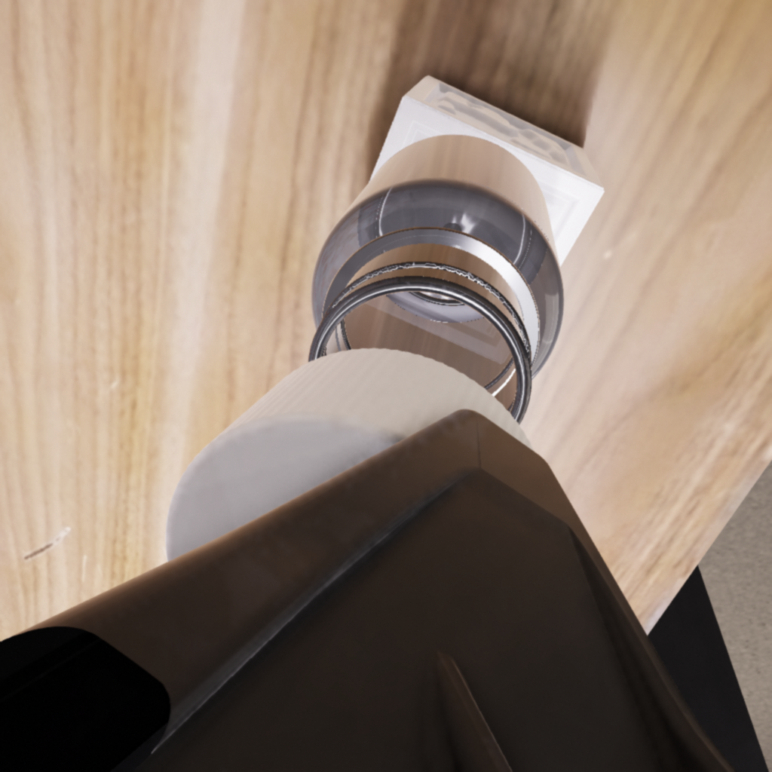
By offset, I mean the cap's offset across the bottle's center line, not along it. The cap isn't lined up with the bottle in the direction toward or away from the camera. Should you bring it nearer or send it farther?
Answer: Nearer
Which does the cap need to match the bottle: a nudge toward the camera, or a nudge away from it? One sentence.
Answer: It needs a nudge toward the camera.
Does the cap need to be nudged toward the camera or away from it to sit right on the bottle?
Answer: Toward it
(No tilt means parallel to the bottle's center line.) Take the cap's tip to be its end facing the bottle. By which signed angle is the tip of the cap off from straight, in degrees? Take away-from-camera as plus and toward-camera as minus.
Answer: +6°
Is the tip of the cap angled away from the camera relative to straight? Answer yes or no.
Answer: yes
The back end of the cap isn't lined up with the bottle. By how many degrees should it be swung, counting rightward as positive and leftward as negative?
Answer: +9°
